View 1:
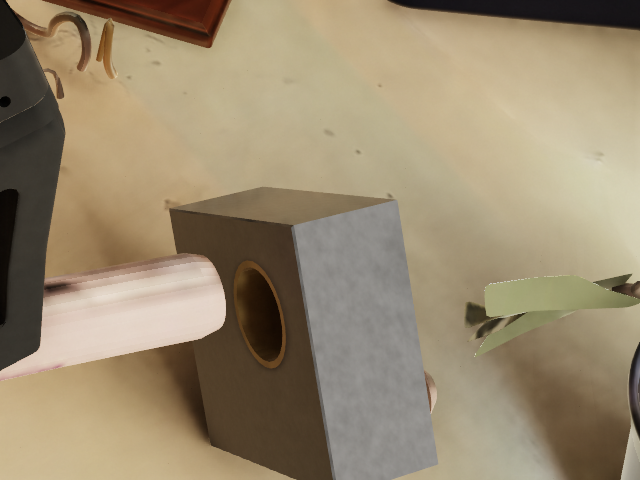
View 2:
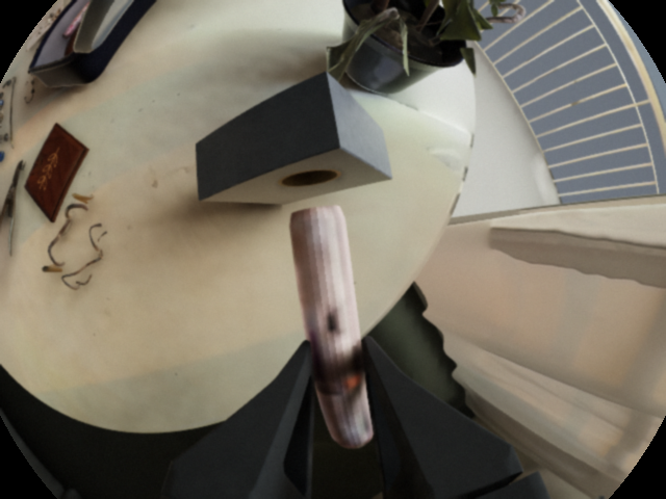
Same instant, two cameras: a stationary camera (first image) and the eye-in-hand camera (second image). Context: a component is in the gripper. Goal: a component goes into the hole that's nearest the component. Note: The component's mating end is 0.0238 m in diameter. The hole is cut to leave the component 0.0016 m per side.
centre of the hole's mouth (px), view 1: x=259, y=314
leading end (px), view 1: x=208, y=292
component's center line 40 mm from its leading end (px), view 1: x=70, y=325
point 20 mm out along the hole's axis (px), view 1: x=194, y=331
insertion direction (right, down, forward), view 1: [0.86, -0.22, 0.45]
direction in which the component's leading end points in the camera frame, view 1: [0.86, -0.21, 0.46]
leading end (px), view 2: x=315, y=210
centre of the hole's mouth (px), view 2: x=309, y=178
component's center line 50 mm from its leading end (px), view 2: x=333, y=326
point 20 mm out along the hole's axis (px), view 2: x=315, y=220
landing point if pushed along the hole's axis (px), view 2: x=309, y=171
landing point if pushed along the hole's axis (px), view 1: x=263, y=277

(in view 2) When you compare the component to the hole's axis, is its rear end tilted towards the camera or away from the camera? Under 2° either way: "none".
none

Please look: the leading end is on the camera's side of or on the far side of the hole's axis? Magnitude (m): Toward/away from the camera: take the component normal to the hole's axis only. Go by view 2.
camera's side, 0.0132 m

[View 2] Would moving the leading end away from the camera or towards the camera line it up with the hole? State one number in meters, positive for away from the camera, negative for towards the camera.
0.0132
